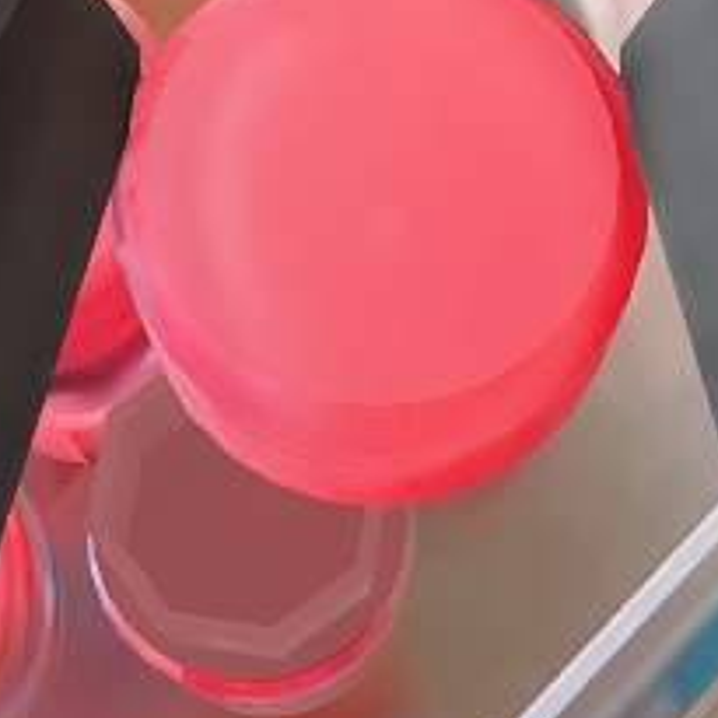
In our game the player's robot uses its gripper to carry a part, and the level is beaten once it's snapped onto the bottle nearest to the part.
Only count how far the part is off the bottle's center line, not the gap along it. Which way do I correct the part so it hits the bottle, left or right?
left
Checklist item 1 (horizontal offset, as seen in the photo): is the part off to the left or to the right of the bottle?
Right
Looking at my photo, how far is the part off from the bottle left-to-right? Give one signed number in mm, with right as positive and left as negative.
+10 mm
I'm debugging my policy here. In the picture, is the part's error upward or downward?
Upward
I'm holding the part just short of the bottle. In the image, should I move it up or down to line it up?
down
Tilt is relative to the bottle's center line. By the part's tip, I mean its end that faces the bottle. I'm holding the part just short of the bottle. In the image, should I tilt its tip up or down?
Up
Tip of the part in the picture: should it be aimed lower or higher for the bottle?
higher
